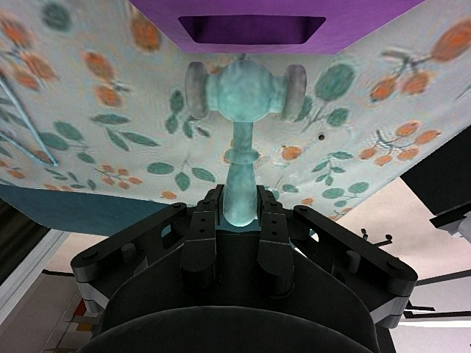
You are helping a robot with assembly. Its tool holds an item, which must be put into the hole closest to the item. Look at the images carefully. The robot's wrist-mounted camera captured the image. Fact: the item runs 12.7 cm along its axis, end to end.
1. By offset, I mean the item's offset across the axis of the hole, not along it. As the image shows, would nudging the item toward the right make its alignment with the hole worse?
No
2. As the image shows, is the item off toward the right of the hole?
No
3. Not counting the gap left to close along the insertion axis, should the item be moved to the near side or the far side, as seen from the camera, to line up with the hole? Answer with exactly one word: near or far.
near
